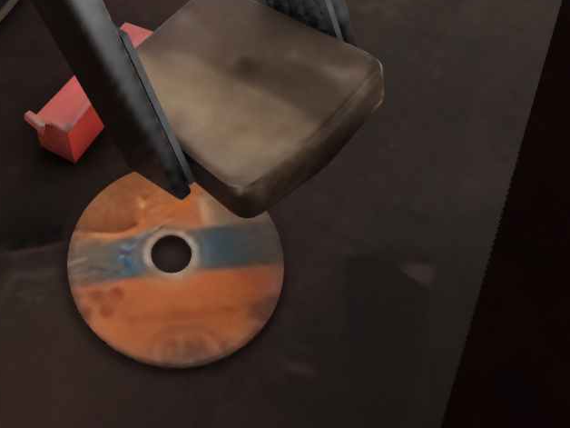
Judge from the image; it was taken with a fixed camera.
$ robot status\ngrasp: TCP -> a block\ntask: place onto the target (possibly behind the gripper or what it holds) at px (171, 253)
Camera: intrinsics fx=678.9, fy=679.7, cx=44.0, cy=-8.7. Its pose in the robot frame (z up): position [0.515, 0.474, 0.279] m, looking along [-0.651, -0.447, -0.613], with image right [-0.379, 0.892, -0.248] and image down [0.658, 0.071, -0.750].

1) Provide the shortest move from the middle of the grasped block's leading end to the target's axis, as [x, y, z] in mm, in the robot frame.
[-4.5, -37.1, 0.0]
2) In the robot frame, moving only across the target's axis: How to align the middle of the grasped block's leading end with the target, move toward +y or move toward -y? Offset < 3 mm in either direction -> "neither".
-y
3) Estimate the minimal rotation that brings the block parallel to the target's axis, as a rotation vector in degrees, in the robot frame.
[0, 0, 0]
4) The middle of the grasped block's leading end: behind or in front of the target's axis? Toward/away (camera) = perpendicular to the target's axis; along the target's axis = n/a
in front
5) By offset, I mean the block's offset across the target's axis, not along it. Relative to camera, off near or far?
Near
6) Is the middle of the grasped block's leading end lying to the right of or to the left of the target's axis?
right
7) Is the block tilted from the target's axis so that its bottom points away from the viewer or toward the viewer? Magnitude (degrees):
0°
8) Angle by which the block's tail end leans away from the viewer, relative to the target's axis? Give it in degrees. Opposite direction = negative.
0
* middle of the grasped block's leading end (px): (237, 101)
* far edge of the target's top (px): (158, 164)
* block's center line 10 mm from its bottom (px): (234, 79)
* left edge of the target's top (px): (66, 266)
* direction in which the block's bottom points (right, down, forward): [0.25, 0.75, 0.61]
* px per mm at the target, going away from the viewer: 2.2
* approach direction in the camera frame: [0.25, 0.75, 0.61]
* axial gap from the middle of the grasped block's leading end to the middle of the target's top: 114 mm
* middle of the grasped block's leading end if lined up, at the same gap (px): (124, 75)
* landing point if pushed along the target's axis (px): (258, 286)
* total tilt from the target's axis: 0°
